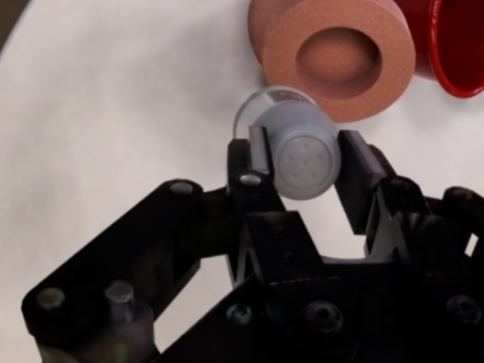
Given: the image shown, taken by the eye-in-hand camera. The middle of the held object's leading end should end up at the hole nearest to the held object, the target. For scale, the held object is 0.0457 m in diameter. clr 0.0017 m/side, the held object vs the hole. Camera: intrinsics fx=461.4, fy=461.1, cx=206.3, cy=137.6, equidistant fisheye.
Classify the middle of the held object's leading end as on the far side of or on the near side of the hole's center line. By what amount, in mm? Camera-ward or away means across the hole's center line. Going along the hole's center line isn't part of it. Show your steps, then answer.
Leading end at x=278, y=131, hole at x=338, y=65
Gap along the axis ≈ 46.3 mm
Pushed straight in, it lands at x=283, y=76
Its miss has a component of 12.4 px to the far side
Scale that way ≈ 1.45 px/mm
Offset = 12.4 / 1.45 = 8.6 mm
So: far side, 8.6 mm
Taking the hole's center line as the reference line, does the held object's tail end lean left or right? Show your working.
Leading end at x=278, y=131
50 mm back along its center line: x=294, y=151
If it were straight, that would be at x=269, y=212
The difference has a component of 23.6 px right
At about 2.46 px/mm, that's 23.6 / 2.46 = 9.6 mm
Its tail end leans asin(9.6 / 50) = 11° that way, so its leading end points left
So: right
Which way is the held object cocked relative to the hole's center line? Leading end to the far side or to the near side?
far side
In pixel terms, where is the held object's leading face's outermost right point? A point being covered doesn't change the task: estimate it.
x=323, y=131
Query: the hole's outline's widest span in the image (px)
87 px
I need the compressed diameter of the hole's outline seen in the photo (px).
72 px
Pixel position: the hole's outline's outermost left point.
x=295, y=64
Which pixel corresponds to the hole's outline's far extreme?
x=337, y=99
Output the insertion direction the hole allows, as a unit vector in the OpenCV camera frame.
[0.18, -0.69, 0.70]
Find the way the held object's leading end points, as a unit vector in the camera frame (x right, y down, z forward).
[0.03, -0.17, 0.99]
